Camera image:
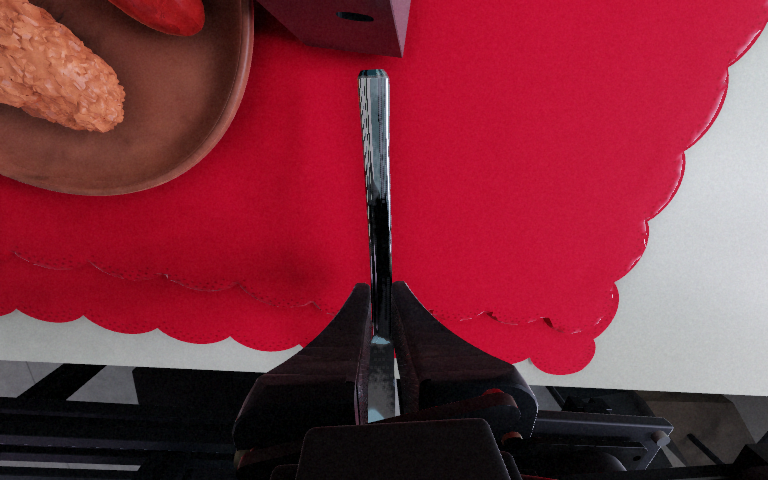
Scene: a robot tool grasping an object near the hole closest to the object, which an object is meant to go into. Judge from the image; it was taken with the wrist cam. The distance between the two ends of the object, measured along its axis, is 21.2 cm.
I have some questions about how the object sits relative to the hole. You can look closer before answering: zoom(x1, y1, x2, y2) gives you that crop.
zoom(310, 0, 560, 250)
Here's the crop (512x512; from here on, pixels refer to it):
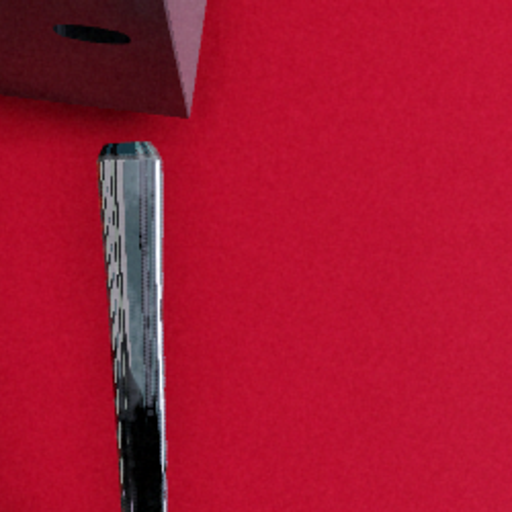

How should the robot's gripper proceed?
Tilt the object's rear end 10 degrees to the left and 3 degrees toward the viewer, pivoting on its leading end. Move the object 7.1 mm to the left and 1.4 mm toward the viewer. Then push it straight in.

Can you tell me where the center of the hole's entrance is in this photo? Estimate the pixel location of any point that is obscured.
(91, 34)

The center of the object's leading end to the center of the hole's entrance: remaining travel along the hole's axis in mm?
12.5 mm

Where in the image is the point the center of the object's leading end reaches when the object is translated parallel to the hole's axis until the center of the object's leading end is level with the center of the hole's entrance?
(139, 48)

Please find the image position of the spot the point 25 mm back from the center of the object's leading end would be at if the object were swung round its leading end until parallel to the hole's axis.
(109, 309)
